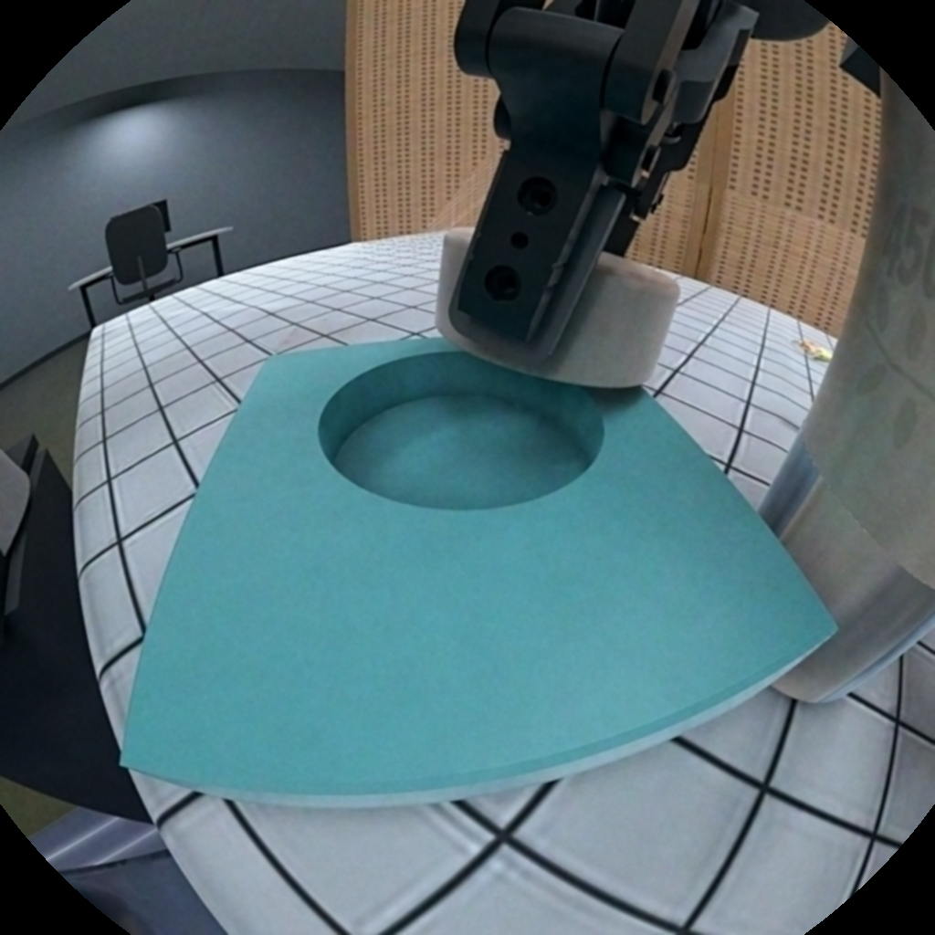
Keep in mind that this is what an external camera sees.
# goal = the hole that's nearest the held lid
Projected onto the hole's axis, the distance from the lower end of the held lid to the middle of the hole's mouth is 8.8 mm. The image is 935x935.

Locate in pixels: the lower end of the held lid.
[546, 336]

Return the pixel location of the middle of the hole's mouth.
[461, 406]

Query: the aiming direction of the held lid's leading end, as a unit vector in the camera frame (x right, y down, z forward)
[-0.13, 0.78, 0.61]

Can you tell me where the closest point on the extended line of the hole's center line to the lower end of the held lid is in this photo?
[461, 373]

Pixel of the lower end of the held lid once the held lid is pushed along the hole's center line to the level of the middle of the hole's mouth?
[543, 363]

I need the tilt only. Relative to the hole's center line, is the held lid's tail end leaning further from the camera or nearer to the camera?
Further

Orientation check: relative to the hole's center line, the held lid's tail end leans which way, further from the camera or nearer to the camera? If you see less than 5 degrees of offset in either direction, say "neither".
neither

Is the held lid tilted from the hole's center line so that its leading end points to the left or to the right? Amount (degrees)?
Left, 6.6 degrees

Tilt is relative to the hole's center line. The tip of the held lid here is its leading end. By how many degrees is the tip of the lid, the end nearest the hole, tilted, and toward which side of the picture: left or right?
6.6° to the left

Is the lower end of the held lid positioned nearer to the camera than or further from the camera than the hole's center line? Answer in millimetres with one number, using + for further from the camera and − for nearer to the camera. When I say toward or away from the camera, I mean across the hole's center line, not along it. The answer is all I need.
28.4

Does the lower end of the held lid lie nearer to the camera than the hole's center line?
No
